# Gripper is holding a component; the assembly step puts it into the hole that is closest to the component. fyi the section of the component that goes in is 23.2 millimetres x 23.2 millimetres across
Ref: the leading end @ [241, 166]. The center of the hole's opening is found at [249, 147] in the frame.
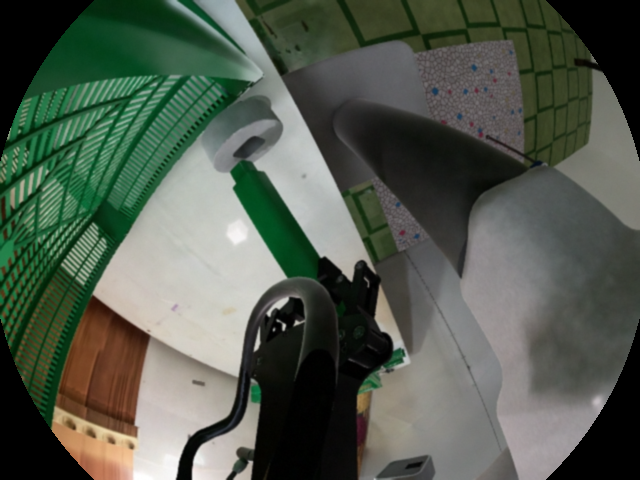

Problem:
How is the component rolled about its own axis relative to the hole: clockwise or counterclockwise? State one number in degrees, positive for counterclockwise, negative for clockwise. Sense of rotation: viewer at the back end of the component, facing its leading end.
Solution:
3
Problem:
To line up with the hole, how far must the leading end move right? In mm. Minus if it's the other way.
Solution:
13.7
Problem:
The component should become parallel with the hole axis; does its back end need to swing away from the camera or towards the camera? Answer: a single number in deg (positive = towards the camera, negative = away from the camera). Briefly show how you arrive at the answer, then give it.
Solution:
If it were straight, the component would be seen about 67° from end-on
It's seen about 62° from end-on
Its back end leans 67 - 62 = 5° towards the camera, so its leading end points away from the camera
So: -5
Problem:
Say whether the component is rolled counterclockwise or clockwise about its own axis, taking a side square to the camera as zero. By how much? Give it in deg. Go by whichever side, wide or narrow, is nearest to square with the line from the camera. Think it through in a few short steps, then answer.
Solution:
Across its leading end, its midline runs from [234, 173] to [247, 160]
Square to the camera, that would run from [232, 172] to [249, 161]
So it's rolled about 29° counterclockwise
So: counterclockwise, 29°
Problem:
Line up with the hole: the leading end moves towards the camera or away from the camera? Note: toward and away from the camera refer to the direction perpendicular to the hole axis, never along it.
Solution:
towards
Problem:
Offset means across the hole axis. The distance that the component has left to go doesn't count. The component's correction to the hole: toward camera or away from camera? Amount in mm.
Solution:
Toward camera, 4.4 mm.
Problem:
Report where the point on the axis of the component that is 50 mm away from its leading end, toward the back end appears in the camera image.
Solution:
[272, 219]
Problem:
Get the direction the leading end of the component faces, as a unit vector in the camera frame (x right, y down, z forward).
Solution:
[-0.55, -0.84, 0.03]
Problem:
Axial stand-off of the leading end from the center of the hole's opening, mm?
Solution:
7.8 mm
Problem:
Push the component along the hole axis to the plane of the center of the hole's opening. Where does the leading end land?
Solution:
[236, 159]
